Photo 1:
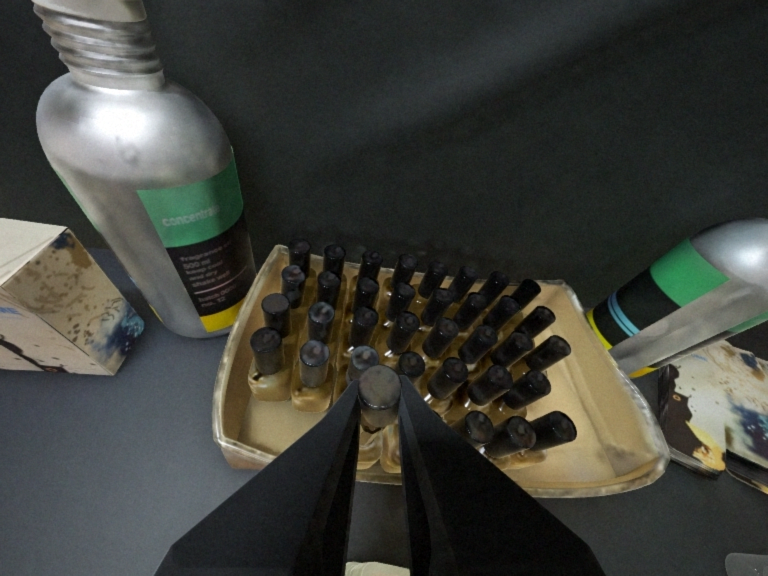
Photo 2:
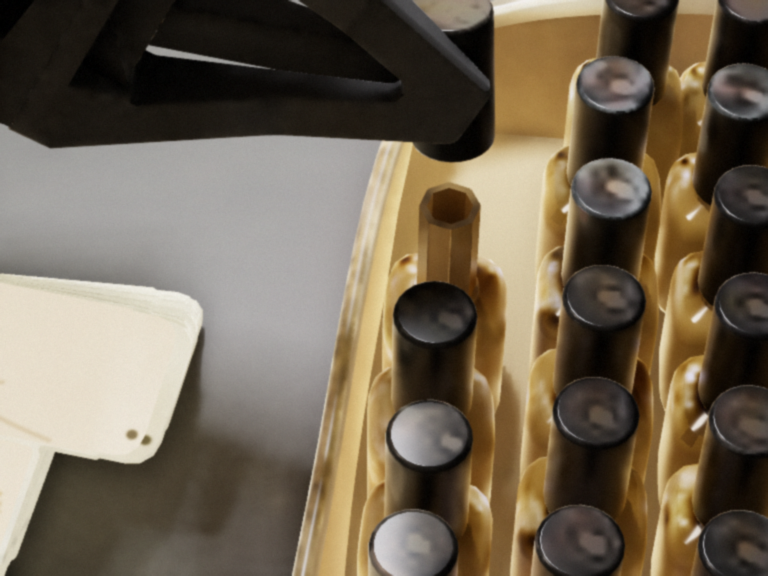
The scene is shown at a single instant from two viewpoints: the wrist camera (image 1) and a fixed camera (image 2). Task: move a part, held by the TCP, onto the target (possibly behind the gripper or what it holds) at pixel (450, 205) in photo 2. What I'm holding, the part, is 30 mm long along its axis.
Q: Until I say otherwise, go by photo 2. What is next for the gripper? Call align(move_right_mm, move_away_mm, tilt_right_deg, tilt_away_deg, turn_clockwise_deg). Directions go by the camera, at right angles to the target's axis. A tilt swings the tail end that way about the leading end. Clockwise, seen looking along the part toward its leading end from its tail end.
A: align(0.0, 0.1, 3, -13, 0)

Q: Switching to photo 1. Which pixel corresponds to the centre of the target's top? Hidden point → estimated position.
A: [371, 420]

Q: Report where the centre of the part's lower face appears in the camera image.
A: [380, 407]

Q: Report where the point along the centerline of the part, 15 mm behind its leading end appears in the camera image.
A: [380, 397]

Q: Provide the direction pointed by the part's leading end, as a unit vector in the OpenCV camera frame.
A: [0.00, 0.60, 0.80]

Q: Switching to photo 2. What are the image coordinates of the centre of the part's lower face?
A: [453, 139]

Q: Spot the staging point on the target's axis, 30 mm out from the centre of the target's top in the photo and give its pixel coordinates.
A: [454, 103]

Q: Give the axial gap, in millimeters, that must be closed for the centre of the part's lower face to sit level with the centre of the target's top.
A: 20 mm

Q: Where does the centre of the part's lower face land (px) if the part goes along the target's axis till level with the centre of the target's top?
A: [450, 206]

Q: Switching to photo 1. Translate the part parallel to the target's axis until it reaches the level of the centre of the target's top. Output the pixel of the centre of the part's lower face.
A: [371, 420]

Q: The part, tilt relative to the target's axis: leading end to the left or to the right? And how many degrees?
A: 12 deg right

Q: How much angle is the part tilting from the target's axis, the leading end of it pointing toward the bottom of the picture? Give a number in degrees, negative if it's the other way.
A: -4

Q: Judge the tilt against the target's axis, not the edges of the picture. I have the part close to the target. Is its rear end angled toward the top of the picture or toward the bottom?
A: Bottom
